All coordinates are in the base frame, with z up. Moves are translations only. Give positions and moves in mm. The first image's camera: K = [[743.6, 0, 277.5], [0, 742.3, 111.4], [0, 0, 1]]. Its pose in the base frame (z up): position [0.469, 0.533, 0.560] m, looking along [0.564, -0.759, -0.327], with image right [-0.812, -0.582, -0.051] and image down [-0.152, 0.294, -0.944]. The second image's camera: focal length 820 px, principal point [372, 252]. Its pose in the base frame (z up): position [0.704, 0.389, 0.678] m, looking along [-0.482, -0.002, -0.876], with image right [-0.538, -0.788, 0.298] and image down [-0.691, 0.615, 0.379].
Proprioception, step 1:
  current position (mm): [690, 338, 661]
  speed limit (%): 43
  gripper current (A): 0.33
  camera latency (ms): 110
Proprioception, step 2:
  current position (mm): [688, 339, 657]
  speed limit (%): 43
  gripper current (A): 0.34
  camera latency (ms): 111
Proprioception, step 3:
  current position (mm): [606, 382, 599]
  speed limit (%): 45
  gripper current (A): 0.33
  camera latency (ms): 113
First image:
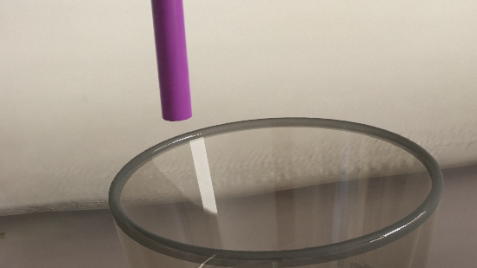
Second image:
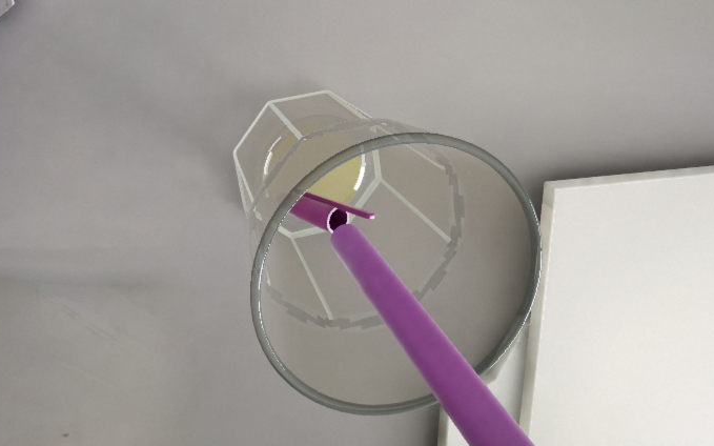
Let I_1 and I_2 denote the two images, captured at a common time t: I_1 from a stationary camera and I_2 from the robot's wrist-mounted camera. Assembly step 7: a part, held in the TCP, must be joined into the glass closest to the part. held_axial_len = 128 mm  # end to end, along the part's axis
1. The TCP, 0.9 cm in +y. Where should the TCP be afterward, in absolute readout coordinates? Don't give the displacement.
[606, 391, 599]
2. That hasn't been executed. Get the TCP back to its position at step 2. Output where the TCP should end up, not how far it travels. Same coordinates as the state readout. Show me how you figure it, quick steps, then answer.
Now at [606, 382, 599]
Move by [82, -43, 58]
x: 606 + 82 = 688
y: 382 - 43 = 339
z: 599 + 58 = 657
Answer: [688, 339, 657]
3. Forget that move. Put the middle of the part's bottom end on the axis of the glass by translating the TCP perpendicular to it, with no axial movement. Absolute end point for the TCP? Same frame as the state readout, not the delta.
[577, 377, 599]
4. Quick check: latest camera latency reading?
113 ms
